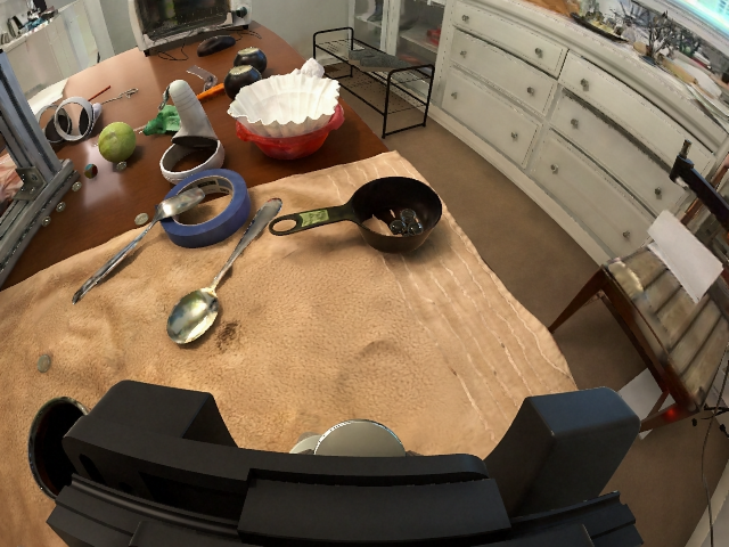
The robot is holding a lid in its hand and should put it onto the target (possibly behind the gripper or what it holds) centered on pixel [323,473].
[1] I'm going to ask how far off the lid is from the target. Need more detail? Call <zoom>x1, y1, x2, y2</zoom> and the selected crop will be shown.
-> <zoom>290, 297, 540, 547</zoom>
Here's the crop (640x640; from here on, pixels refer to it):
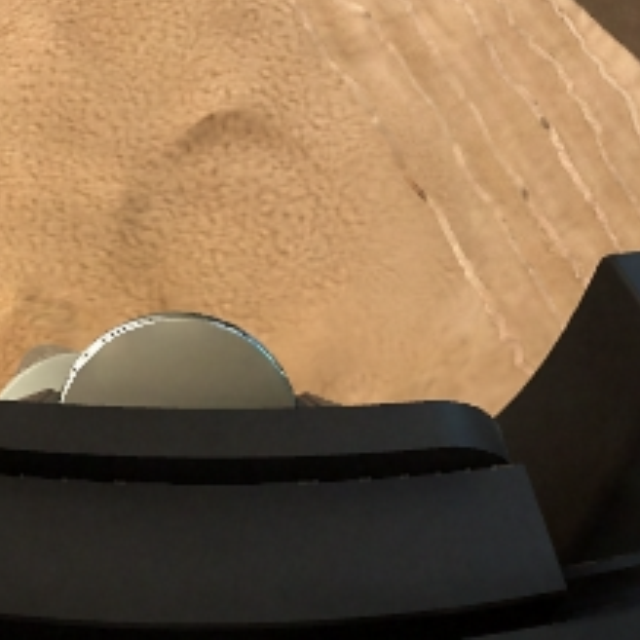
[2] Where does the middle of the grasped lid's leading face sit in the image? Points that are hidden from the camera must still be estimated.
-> [177, 428]
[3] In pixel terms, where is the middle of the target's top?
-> [84, 450]
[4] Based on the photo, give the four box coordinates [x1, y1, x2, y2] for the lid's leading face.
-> [54, 311, 298, 542]
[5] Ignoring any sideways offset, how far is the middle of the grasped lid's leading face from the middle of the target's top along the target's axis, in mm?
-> Unclear from nearly end-on: probably 0 to 9 mm. A look from the side would help.
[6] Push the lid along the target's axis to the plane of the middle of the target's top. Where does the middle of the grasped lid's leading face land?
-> [176, 429]
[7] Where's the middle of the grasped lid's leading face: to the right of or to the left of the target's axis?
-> right
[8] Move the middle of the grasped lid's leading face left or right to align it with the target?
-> left
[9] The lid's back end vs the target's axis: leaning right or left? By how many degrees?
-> Hard to tell from this view: somewhere between 15° left and 18° right. I'd look again from closer, or from another side.
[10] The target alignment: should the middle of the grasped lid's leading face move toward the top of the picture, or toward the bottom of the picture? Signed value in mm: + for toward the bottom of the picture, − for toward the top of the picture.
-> 4
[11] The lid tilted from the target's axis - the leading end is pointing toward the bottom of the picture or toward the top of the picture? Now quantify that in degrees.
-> Hard to tell from this view: somewhere between 30° up and 3° down. I'd look again from closer, or from another side.
